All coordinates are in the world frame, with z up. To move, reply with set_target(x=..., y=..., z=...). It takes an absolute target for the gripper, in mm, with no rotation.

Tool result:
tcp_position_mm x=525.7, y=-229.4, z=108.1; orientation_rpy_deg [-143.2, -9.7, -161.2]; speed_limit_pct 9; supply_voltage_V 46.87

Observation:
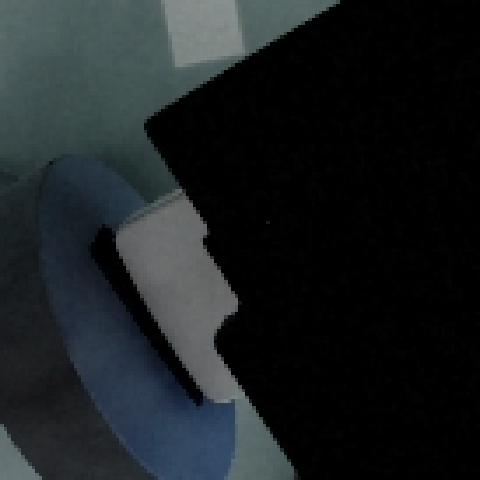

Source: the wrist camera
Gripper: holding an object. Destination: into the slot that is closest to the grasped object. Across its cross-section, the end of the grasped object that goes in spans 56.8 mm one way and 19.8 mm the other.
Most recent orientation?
[-143.2, -9.7, -161.2]
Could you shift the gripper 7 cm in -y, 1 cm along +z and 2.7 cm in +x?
set_target(x=552.7, y=-299.4, z=118.1)
